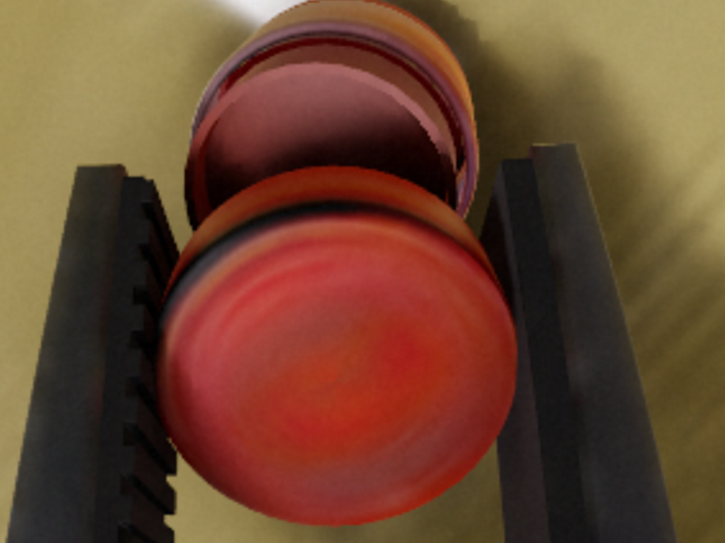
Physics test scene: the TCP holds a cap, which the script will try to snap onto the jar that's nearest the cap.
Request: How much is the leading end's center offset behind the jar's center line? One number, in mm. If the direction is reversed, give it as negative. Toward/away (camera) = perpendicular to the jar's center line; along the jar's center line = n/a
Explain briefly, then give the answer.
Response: Leading end at (332, 326), jar at (318, 198)
Gap along the axis ≈ 5.0 mm
Pushed straight on, it lands at (338, 304)
Its miss has a component of 96.2 px away from the viewer
Scale that way ≈ 8.79 px/mm
Offset = 96.2 / 8.79 = 10.9 mm
So: +10.9

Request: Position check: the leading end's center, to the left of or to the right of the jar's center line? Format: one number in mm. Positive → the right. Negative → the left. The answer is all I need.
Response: +5.0

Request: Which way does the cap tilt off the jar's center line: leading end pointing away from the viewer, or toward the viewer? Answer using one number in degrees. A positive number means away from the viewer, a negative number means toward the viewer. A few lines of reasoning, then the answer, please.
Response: Leading end at (332, 326)
10 mm back along its center line: (334, 372)
If it were straight, that would be at (320, 379)
The difference has a component of 9.5 px toward the viewer
At about 9.24 px/mm, that's 9.5 / 9.24 = 1.0 mm
Its tail end leans asin(1.0 / 10) = 6° that way, so its leading end points away from the viewer
So: +6

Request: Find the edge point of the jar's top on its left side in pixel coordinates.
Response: (185, 160)

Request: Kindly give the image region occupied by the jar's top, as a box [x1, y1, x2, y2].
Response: [183, 63, 457, 320]

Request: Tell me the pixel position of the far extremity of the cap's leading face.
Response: (291, 462)

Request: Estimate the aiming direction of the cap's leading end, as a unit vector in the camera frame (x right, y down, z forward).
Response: [0.06, -0.16, 0.99]

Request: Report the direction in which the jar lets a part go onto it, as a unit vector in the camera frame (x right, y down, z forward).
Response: [0.18, -0.23, 0.96]

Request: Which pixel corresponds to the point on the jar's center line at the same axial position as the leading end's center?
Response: (311, 217)

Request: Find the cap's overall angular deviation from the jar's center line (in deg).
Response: 8
